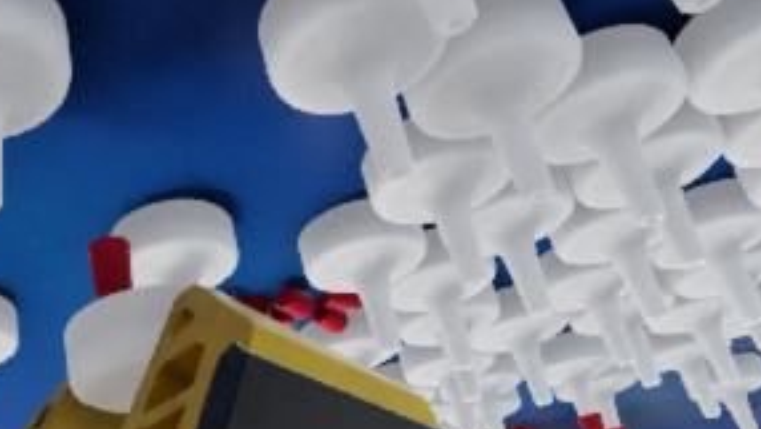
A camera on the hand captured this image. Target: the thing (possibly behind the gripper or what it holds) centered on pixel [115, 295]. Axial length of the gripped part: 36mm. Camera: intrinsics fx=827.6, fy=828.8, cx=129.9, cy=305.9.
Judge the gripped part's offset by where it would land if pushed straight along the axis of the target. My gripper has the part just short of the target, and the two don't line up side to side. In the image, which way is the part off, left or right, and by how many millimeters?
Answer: Right, 6 mm
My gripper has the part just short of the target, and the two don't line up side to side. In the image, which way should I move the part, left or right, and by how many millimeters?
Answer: Left, 6 mm
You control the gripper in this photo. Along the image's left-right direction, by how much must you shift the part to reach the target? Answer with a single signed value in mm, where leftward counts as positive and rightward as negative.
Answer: +6 mm
